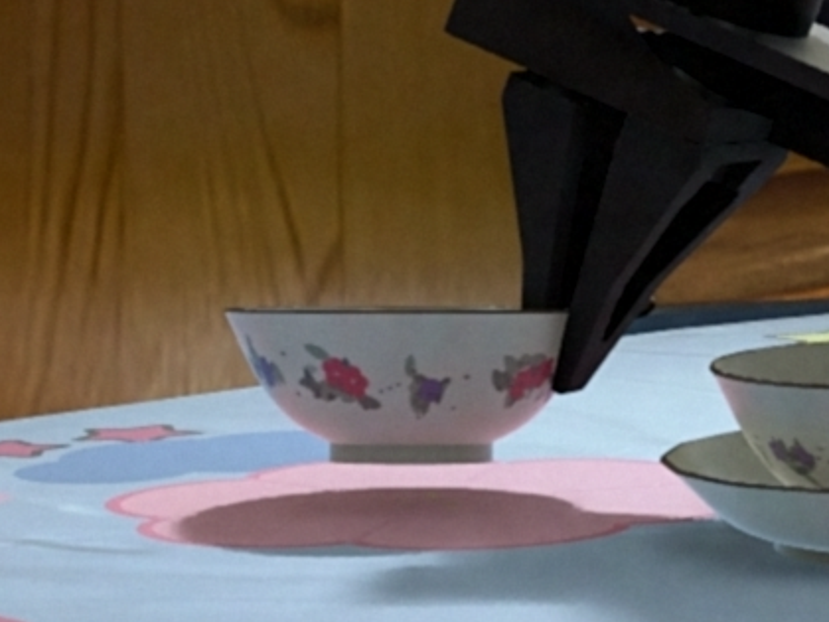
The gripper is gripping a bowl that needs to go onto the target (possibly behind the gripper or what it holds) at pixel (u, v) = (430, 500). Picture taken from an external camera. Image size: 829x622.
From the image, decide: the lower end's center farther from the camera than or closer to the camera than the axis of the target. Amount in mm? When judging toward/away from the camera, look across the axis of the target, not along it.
Unclear from this view: probably between 13.0 mm closer and 1.0 mm farther. I'd look again from closer, or from another side.

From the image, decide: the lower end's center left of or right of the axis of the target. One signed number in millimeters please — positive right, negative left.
-4.3

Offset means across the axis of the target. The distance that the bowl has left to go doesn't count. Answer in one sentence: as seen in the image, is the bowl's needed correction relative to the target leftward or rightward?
Its needed correction is rightward.

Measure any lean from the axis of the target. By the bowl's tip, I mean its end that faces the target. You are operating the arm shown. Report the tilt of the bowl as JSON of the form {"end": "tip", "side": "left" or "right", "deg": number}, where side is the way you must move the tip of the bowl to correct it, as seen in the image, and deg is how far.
{"end": "tip", "side": "right", "deg": 2}

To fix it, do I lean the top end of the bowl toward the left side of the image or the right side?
Left side

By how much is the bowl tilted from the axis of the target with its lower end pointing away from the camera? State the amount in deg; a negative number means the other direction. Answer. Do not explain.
-6

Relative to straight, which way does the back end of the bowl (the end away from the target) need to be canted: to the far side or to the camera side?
Camera side

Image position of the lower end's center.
[411, 461]

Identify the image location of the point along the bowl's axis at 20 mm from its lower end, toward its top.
[411, 379]

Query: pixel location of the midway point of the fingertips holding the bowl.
[549, 387]

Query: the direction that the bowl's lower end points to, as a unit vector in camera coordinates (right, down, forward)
[0.00, 1.00, 0.03]

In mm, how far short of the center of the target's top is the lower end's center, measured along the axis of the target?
10.3 mm

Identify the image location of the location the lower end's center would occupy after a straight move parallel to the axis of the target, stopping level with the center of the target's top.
[412, 503]
